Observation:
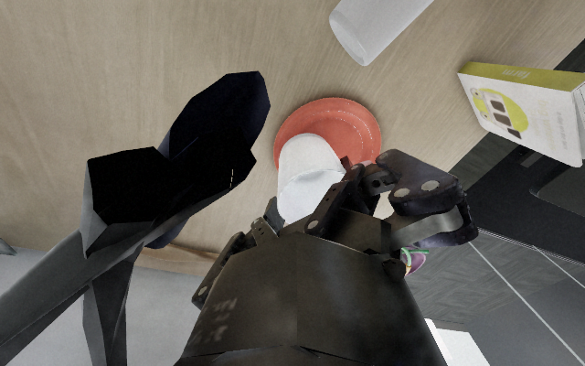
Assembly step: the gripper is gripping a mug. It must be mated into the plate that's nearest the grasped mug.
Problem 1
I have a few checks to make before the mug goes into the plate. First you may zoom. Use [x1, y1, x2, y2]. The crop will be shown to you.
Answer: [190, 30, 450, 290]
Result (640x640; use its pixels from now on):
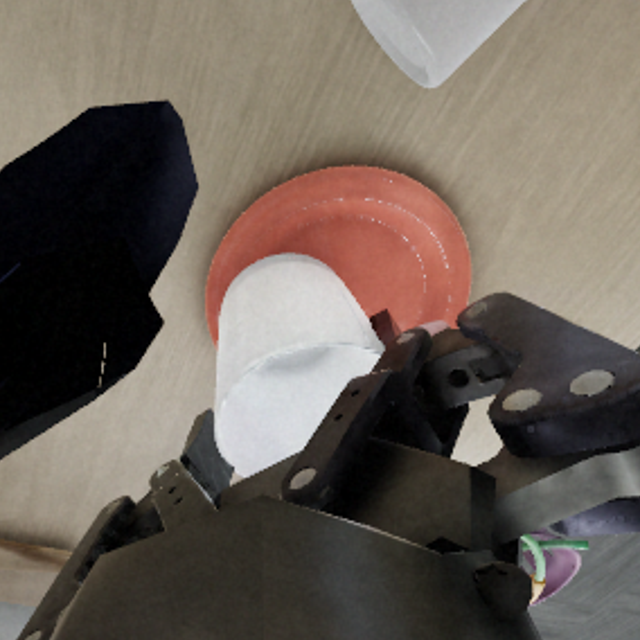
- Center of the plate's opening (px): x=339, y=312
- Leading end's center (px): x=283, y=313
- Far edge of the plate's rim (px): x=361, y=393
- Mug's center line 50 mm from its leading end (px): x=298, y=372
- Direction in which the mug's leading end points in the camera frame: [-0.07, -0.59, 0.80]
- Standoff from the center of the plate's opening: 4 mm
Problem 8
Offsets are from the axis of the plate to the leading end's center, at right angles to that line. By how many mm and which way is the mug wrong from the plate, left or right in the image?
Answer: 27 mm left
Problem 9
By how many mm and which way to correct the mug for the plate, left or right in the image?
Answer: 27 mm right
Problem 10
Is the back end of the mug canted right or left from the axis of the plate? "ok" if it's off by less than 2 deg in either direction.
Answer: ok
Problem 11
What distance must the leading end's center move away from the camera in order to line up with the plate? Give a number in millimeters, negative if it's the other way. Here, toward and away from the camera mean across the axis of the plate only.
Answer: 11
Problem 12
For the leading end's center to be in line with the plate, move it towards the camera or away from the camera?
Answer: Away
